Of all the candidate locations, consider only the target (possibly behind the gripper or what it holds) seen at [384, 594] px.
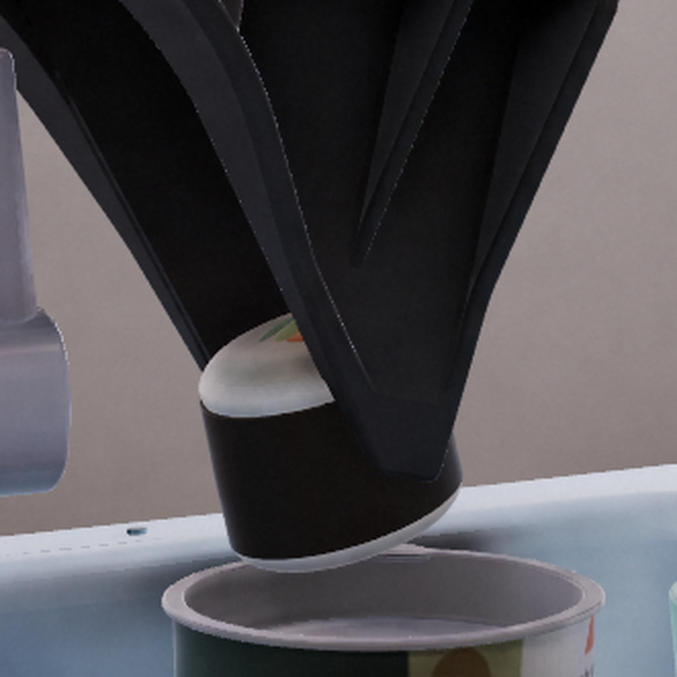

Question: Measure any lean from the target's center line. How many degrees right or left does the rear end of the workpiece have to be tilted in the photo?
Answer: 12° right.

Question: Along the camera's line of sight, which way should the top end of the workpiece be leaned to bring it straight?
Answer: Away from the camera

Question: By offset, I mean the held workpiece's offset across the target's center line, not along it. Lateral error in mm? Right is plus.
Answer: -4.6 mm

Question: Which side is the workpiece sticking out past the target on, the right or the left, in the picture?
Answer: left

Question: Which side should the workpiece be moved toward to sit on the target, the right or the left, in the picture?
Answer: right
